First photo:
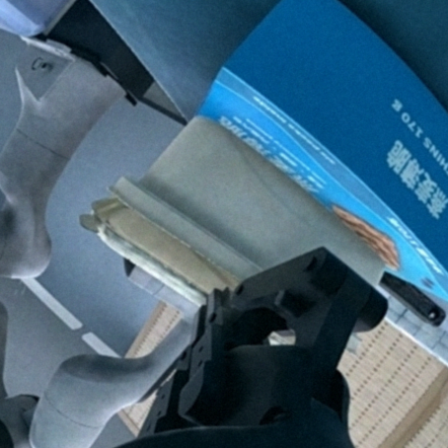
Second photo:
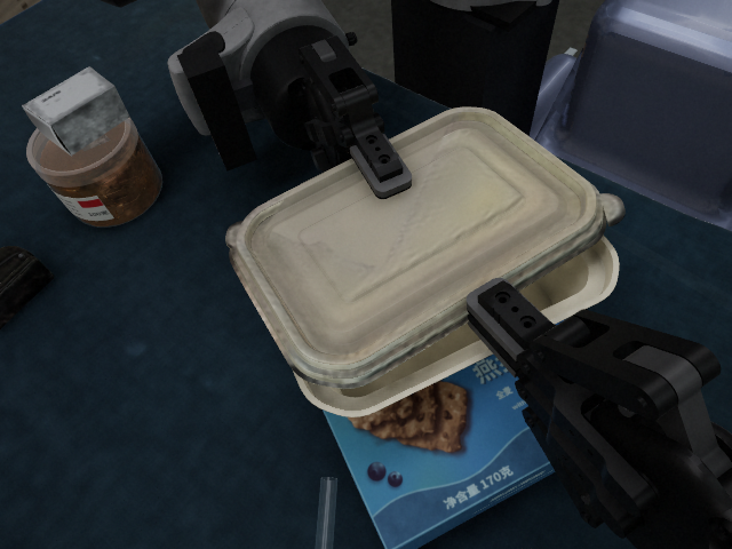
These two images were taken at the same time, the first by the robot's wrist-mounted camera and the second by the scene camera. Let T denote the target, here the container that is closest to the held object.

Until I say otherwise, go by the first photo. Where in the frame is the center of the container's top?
[234, 264]

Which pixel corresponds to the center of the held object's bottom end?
[223, 269]

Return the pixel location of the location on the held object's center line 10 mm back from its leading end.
[215, 281]

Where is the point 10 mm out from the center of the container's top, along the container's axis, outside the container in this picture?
[225, 277]

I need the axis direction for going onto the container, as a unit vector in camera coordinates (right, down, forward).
[0.58, -0.80, -0.16]

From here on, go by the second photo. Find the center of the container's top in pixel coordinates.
[429, 259]

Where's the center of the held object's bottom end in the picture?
[411, 228]

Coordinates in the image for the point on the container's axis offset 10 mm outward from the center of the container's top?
[429, 249]

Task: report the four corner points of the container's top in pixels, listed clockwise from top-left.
[237, 241], [508, 128], [645, 280], [320, 439]

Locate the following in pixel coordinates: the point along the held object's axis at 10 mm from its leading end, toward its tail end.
[410, 216]

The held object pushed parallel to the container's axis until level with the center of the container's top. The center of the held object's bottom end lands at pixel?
[412, 238]

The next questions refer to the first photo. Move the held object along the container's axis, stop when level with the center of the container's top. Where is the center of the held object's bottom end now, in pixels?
[230, 259]

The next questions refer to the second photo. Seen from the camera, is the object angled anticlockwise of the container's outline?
Yes

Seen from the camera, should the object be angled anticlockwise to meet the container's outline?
No

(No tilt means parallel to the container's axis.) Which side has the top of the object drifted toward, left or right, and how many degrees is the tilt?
Left, 3.3°

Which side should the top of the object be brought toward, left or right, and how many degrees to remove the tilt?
Right, 3.3°

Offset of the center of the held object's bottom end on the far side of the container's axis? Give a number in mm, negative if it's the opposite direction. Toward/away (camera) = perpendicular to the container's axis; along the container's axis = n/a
14

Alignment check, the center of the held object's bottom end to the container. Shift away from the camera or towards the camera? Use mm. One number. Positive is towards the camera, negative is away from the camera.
14

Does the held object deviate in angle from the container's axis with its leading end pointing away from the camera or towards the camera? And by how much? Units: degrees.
Towards, 4.6°

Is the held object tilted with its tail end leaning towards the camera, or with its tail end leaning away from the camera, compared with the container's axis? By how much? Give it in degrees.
Away, 4.6°
